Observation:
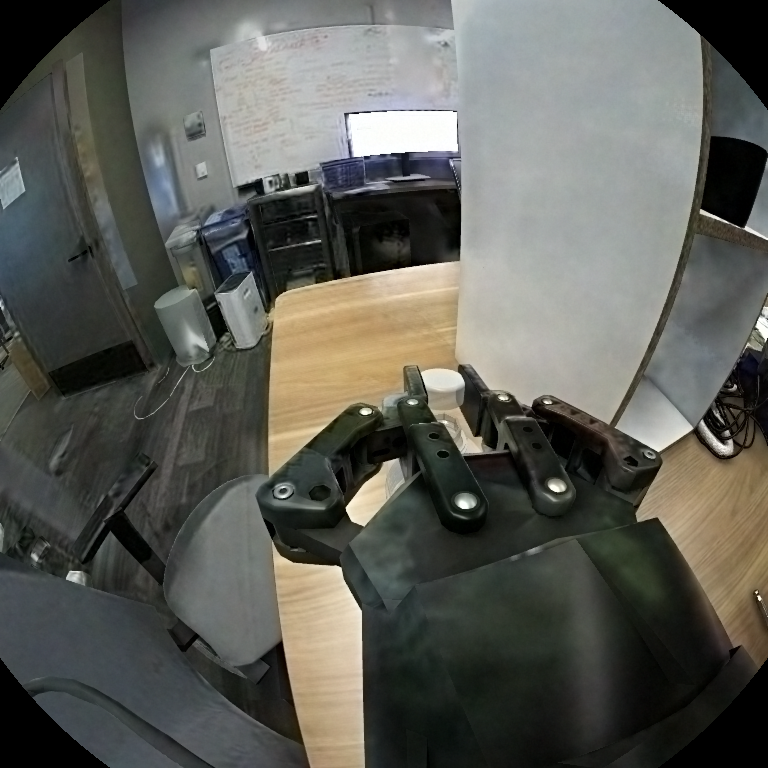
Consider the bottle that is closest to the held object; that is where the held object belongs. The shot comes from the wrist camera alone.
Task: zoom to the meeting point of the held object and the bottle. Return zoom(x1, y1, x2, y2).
zoom(380, 360, 480, 460)
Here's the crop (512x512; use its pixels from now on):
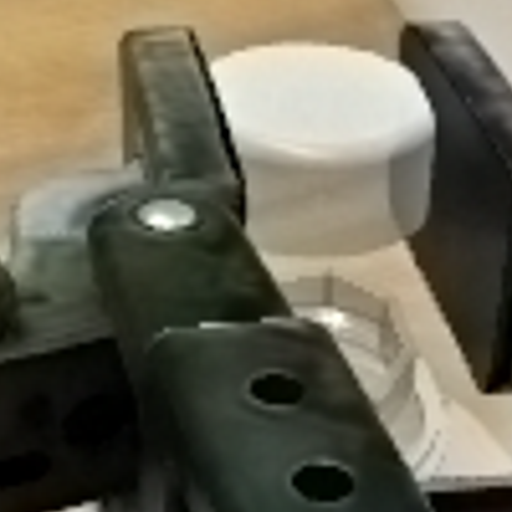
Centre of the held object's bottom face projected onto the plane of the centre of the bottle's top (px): (302, 253)
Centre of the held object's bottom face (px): (306, 192)

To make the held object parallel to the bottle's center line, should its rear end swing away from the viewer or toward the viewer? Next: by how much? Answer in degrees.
Toward, 15 deg
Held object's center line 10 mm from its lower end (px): (312, 103)

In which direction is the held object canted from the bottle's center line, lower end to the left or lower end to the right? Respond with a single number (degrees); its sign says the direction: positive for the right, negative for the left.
0
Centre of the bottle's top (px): (317, 336)
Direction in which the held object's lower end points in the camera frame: [0.03, 0.89, 0.45]

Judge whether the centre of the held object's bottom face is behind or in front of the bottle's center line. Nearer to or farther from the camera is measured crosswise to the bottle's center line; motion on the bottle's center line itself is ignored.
Behind

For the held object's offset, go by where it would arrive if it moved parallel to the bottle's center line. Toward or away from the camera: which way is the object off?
Away from the camera
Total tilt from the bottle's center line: 15 deg
